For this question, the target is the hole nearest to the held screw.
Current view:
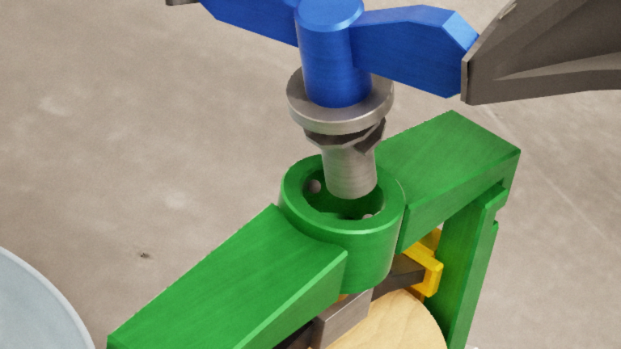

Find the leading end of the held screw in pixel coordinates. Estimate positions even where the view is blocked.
(352, 185)

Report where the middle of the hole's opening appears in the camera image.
(343, 191)

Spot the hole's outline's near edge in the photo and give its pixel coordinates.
(338, 217)

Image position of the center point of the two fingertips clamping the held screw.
(305, 39)

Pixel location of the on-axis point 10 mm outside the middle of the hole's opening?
(350, 157)

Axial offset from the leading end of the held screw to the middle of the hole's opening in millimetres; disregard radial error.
4 mm

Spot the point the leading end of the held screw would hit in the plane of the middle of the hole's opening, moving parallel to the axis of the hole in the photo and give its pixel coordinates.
(349, 199)

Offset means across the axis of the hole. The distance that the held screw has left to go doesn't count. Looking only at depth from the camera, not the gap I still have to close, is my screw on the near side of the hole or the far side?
It's on the near side.

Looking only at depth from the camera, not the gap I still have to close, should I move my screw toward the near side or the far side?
Toward the far side.

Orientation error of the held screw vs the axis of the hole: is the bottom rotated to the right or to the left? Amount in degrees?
14 deg right

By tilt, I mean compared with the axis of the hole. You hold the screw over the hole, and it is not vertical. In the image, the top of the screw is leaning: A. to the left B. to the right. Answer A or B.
A

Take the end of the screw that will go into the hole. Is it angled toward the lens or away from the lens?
Away from the lens

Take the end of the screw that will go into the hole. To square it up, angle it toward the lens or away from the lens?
Toward the lens

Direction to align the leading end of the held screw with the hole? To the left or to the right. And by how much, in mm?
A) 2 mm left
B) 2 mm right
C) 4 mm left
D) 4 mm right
A

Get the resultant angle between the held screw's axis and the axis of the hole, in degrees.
16
